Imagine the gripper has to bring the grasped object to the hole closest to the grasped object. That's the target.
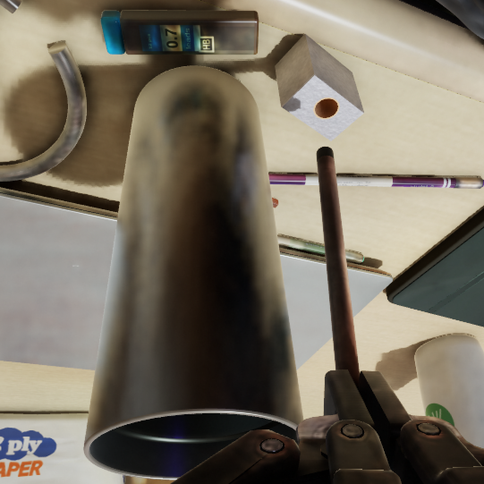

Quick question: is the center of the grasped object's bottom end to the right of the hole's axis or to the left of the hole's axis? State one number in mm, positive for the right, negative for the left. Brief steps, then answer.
Leading end at [324, 151], hole at [326, 108]
Gap along the axis ≈ 35.6 mm
Pushed straight in, it lands at [314, 102]
Its miss has a component of 10.8 px to the left
Scale that way ≈ 2.04 px/mm
Offset = 10.8 / 2.04 = 5.3 mm
Answer: -5.3

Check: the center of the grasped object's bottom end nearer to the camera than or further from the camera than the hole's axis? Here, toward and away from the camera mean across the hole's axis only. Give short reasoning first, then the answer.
Leading end at [324, 151], hole at [326, 108]
Gap along the axis ≈ 35.6 mm
Pushed straight in, it lands at [314, 102]
Its miss has a component of 8.7 px nearer to the camera
Scale that way ≈ 1.64 px/mm
Offset = 8.7 / 1.64 = 5.3 mm
Answer: Nearer

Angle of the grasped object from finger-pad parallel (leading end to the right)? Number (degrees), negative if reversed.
0

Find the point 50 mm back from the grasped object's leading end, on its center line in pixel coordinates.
[333, 238]

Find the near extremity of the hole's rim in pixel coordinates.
[324, 99]

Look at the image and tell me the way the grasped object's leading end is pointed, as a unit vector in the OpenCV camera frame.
[-0.01, -0.81, 0.58]
